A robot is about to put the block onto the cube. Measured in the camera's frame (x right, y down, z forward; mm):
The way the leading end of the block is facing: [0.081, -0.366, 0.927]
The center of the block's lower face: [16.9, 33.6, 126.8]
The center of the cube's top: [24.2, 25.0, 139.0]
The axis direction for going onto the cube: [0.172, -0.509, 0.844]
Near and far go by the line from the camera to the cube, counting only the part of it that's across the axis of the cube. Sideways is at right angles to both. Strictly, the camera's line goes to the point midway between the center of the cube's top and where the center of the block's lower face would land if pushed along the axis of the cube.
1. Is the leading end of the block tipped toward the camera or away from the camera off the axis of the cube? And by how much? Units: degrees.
away, 9°
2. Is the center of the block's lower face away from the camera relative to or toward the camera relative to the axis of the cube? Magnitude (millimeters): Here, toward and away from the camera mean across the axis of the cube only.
away, 0.9 mm
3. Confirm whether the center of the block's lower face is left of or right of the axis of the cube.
left
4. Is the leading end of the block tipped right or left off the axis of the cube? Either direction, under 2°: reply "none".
left
